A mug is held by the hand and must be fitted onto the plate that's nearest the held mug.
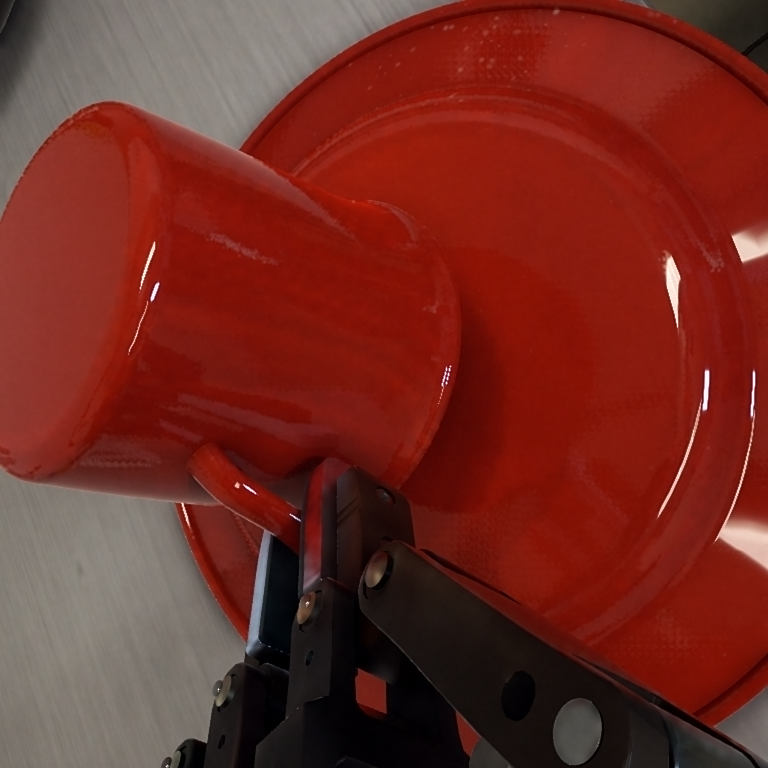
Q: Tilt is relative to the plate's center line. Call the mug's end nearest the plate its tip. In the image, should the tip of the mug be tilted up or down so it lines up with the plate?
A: up
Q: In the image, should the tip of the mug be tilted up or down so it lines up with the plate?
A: up
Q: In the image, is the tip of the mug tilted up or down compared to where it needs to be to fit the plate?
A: down
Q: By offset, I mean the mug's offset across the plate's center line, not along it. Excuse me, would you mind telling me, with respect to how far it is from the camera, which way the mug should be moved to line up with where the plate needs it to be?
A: Nearer the camera
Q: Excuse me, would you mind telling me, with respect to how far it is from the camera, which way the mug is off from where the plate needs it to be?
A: Too far from the camera
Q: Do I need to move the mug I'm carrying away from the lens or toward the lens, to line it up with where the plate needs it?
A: I need to move it toward the lens.
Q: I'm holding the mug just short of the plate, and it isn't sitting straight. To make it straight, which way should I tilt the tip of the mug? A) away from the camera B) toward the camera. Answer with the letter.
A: A
